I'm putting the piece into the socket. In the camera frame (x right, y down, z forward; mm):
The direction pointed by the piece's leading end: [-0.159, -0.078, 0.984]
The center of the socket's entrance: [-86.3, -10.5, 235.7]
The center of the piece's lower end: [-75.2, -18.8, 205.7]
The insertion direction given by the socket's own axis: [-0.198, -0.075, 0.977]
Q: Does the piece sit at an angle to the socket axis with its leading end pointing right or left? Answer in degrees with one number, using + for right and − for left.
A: 2
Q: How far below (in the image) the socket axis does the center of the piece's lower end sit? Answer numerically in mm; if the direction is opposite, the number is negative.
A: -10.6
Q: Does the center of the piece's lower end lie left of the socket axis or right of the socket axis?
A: Right
